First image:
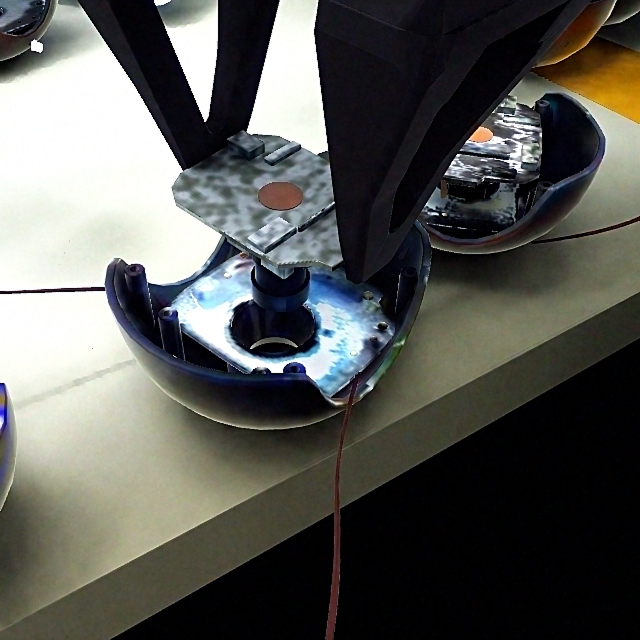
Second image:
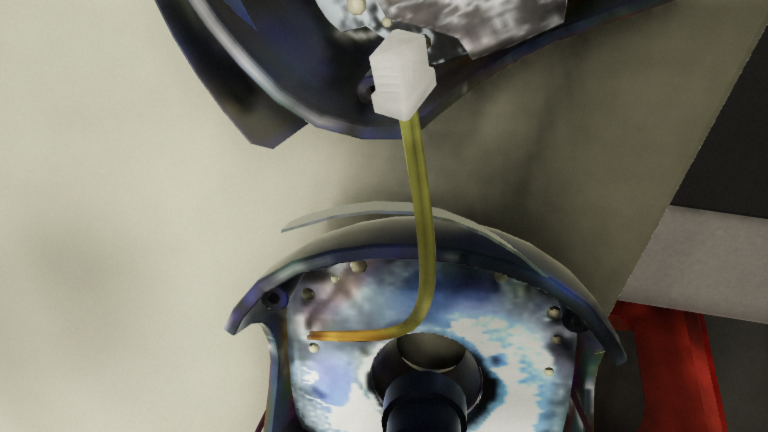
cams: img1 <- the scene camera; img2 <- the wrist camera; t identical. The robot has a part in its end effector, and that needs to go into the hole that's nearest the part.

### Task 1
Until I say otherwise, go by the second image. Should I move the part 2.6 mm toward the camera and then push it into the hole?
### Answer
No. That move goes the wrong way. Tilt the part's rear end 3.6 deg left and 2.0 deg toward the camera, pivoting on its leading end. Move the part 2.6 mm away from the camera. Then slide it straight in.

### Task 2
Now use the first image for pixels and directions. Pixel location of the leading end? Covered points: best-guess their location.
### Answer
[280, 292]

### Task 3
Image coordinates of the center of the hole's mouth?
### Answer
[273, 322]

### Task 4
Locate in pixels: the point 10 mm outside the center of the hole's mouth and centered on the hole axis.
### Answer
[272, 296]

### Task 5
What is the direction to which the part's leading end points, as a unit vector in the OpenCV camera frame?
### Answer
[-0.04, 0.68, 0.74]

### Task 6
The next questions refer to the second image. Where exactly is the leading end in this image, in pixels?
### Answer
[425, 401]

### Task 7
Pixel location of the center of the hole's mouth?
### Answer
[426, 381]

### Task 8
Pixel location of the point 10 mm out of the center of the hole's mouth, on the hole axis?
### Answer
[421, 411]

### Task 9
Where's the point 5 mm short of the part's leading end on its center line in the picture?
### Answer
[424, 419]

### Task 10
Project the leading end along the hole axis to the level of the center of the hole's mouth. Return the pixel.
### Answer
[429, 371]

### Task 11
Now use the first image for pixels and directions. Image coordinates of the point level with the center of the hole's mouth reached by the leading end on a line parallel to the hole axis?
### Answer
[280, 318]

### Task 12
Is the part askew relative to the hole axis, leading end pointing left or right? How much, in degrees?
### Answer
left, 0.9 deg
